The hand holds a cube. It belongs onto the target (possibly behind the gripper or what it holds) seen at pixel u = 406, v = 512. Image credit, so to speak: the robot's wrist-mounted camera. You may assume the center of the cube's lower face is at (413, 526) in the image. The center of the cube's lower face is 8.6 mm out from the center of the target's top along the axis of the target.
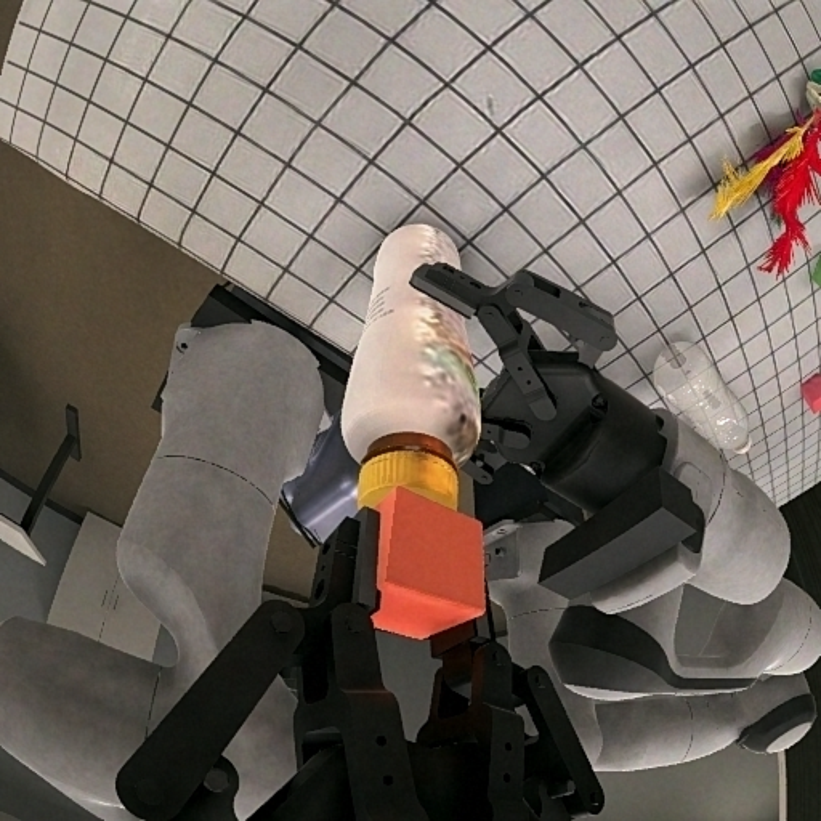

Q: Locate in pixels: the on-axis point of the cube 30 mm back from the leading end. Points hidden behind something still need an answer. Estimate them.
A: (407, 602)
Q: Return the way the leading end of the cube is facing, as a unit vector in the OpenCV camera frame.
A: [0.07, -0.64, 0.77]
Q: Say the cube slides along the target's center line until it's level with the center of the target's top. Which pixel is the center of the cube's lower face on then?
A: (414, 506)
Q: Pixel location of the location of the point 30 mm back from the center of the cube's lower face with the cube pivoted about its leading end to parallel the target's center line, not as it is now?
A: (410, 606)
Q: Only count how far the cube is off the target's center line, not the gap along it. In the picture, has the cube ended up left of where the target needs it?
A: No
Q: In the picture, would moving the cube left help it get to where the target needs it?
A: Yes
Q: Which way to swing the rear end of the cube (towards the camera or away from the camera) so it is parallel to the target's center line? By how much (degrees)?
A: Away, 7°
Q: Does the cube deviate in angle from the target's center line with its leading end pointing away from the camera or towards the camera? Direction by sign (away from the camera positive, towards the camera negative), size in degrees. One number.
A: +7
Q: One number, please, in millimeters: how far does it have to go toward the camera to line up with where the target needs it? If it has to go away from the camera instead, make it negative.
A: -5 mm
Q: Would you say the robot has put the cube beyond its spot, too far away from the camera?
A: No
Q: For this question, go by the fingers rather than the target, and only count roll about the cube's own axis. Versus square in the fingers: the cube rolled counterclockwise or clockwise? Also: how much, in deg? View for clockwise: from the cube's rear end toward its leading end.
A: Counterclockwise, 1°
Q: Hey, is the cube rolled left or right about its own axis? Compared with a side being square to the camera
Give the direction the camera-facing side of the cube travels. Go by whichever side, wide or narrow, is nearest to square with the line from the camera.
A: Right
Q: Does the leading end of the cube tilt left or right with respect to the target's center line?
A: Right
